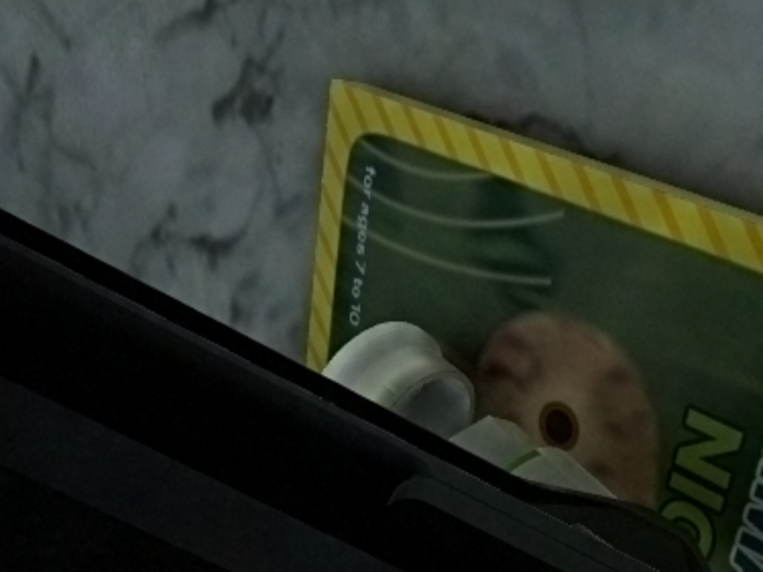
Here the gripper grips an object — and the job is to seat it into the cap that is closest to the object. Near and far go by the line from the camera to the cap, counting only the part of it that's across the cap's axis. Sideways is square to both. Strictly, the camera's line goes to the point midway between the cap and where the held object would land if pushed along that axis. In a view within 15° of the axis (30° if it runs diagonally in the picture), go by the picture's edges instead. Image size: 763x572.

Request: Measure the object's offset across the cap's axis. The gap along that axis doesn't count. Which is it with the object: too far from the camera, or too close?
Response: Too close to the camera, 5 mm.
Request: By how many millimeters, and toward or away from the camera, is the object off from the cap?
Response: 5 mm toward the camera.
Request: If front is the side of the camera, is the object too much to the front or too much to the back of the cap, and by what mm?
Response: Too much to the front, 5 mm.
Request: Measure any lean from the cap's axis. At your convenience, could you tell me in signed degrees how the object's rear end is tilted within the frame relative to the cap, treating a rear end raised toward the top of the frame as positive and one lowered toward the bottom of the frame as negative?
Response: -5°
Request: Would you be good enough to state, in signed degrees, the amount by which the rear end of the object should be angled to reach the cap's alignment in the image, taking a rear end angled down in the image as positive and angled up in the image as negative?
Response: -5°
